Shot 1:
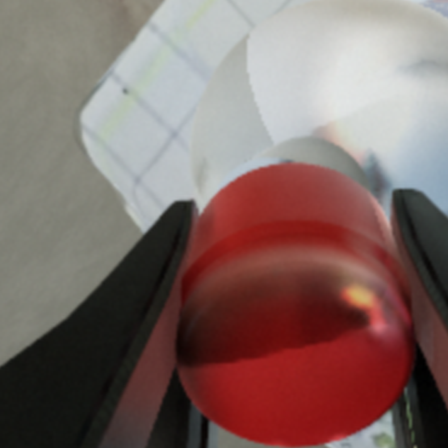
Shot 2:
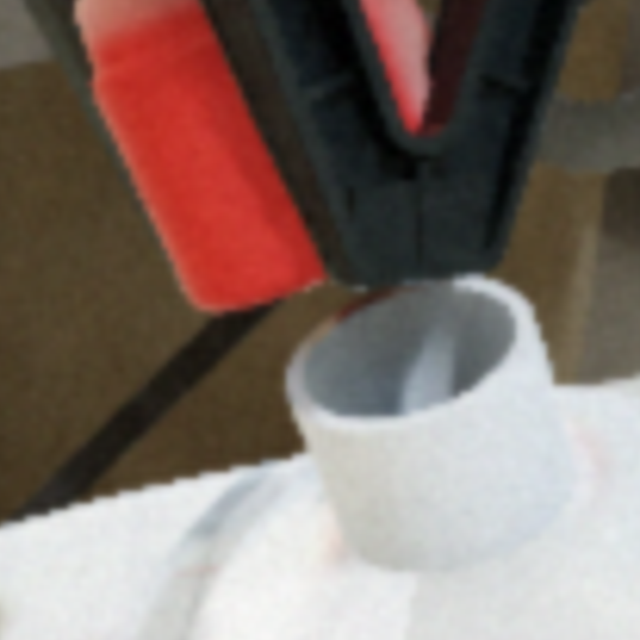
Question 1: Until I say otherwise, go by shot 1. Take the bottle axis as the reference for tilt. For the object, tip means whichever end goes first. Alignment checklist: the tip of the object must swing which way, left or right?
right
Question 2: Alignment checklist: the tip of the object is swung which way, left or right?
left
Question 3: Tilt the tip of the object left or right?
Right
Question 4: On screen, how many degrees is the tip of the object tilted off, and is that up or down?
4.1°, up
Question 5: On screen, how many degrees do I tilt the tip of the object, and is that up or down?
4.1°, down
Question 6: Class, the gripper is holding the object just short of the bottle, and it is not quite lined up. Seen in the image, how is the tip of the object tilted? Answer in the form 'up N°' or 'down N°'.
up 4.1°
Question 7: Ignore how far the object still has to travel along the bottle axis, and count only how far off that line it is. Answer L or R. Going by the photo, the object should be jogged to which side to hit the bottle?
L
